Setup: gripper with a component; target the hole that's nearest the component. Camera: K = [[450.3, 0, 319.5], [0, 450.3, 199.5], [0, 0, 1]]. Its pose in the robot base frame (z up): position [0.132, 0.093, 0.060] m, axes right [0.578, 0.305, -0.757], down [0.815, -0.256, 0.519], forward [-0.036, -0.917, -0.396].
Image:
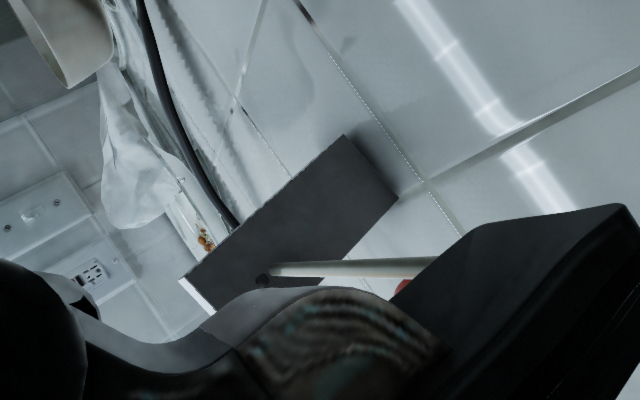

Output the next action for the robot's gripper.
Tilt the component's tail end 3° up in the image, pivoting on its leading end. Move the component 0.0031 m left and 0.0040 m down in the image. Then guide it straight in.

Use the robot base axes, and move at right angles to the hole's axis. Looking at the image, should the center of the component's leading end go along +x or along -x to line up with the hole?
+x

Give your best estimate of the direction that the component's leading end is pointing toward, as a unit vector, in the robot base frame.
[-0.12, -0.99, -0.02]

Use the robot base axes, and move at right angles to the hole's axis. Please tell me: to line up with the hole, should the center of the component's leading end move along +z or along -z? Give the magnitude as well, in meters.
0.0049 m +z

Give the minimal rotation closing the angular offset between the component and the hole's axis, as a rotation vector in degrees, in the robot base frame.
[-1, 0, 3]

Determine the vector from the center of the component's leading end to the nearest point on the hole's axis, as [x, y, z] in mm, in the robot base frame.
[1.4, -0.1, 4.9]
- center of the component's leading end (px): [274, 269]
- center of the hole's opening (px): [262, 280]
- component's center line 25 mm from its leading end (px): [294, 269]
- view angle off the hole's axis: 13°

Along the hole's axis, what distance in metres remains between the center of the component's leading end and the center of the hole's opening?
Hard to tell when looking along the axis: roughly 0.0000 to 0.0180 m. A look from the side would settle it.
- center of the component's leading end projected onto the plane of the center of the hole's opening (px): [270, 270]
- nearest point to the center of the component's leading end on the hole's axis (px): [265, 280]
